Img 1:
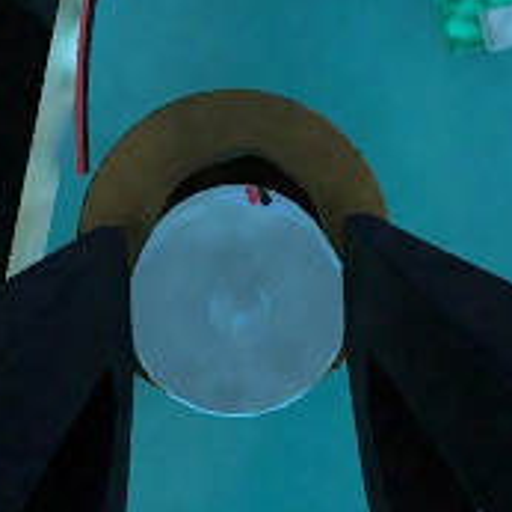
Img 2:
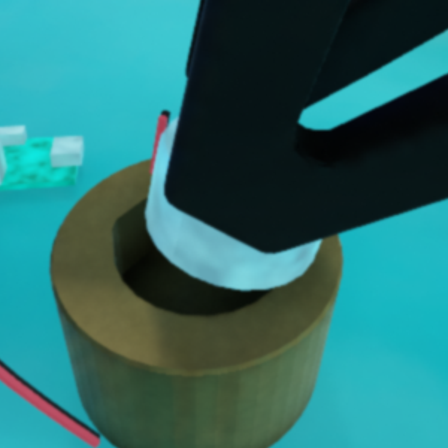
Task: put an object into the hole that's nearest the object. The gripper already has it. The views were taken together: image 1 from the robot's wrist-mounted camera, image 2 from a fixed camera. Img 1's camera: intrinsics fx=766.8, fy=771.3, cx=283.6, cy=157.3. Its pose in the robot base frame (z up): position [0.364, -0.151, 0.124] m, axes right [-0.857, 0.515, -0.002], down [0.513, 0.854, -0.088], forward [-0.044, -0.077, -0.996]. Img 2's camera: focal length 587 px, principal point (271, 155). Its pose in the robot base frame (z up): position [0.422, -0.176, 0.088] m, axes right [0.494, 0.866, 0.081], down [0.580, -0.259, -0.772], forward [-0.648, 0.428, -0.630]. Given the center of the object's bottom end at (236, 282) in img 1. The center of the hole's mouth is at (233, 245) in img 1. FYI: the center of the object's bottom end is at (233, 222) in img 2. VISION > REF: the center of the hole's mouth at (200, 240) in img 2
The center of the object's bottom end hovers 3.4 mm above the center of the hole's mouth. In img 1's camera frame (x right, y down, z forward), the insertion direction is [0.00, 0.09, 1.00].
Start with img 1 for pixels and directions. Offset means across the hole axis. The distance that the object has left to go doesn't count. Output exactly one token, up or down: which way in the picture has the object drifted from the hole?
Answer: down
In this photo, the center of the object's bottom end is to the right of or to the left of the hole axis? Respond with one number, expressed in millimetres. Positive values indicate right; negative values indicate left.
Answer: 0.7
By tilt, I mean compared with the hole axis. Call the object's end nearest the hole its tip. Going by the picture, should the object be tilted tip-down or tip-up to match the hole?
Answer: tip-down
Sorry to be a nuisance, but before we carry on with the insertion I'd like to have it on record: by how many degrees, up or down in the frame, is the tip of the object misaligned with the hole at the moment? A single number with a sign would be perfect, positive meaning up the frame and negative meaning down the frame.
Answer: +10.3°
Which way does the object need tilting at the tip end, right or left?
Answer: Right
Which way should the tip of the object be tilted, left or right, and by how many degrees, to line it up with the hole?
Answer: Right, 4.8 degrees
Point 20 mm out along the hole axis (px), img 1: (220, 250)
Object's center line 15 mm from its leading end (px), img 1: (240, 320)
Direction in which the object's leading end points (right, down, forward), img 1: [-0.08, -0.09, 0.99]
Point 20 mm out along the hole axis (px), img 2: (201, 126)
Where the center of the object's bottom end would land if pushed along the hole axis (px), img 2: (232, 239)
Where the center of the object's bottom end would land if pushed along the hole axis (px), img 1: (238, 280)
